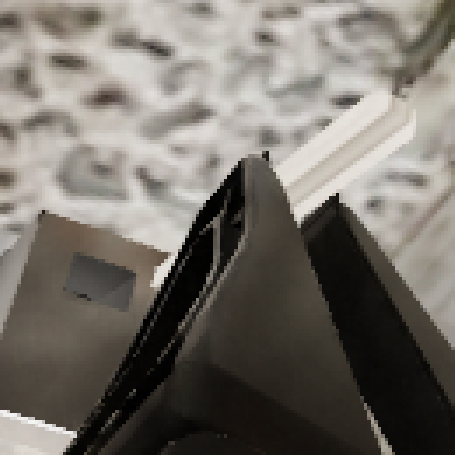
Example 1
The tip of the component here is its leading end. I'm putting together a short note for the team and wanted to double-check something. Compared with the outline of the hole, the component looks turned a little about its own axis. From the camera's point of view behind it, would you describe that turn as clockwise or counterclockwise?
Clockwise

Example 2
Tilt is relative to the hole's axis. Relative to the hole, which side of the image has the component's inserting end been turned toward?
Left

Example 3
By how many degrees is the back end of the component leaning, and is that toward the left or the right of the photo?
11.5°, toward the right.

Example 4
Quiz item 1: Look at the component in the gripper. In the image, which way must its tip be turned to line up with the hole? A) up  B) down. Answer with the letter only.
A

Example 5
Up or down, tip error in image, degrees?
Down 11.1°

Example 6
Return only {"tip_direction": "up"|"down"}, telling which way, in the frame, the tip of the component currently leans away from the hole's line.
{"tip_direction": "down"}

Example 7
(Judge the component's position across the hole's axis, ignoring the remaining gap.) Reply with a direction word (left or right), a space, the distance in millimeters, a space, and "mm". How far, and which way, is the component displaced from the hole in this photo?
right 11 mm
